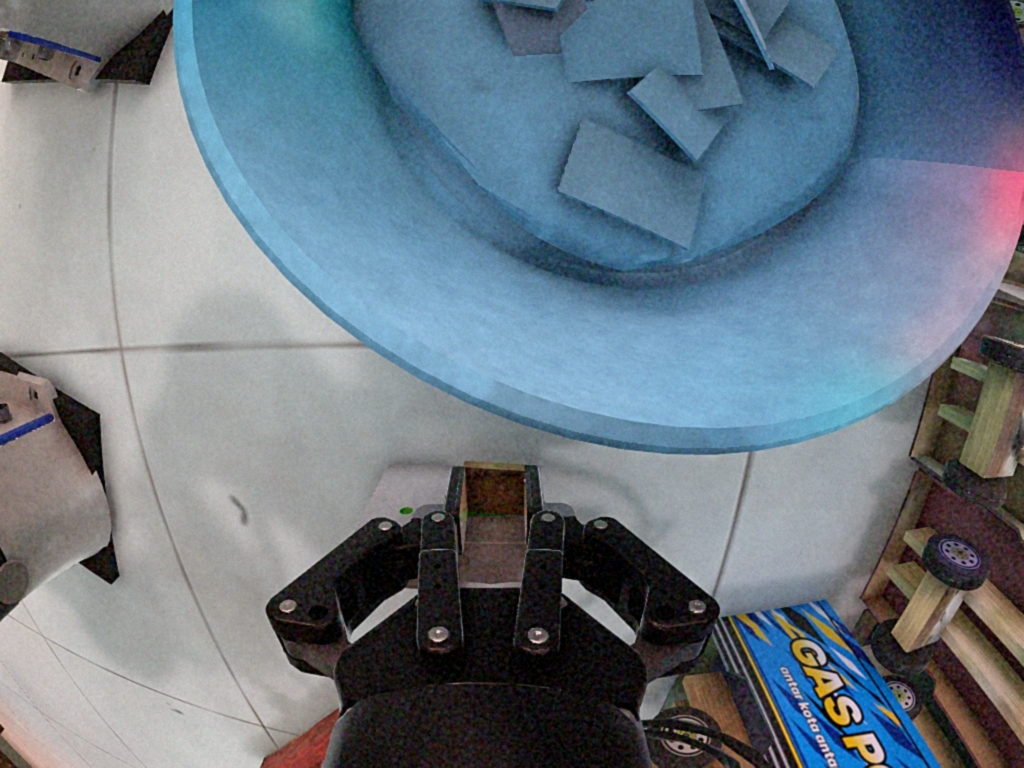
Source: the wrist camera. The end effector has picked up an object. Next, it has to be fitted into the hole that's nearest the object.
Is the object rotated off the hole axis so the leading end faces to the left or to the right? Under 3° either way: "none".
none
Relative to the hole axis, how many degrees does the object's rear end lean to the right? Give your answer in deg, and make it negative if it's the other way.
+1
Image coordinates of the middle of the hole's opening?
(497, 512)
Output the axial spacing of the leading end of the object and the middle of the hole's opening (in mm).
1
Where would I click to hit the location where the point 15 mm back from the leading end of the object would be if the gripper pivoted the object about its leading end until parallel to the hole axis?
(495, 482)
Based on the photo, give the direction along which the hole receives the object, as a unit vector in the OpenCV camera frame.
[0.01, 0.96, 0.29]
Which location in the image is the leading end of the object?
(496, 510)
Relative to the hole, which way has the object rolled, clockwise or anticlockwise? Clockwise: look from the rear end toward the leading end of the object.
clockwise
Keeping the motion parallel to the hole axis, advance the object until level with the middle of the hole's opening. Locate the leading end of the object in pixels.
(496, 512)
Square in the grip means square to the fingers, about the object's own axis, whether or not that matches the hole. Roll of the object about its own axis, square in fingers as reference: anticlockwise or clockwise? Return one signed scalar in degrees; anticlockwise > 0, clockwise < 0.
-7
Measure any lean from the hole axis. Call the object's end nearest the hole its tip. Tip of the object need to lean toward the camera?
Yes
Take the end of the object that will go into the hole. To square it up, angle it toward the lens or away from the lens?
Toward the lens
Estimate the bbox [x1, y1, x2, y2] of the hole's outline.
[465, 508, 528, 515]
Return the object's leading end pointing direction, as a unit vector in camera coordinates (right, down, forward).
[0.00, 0.93, 0.36]
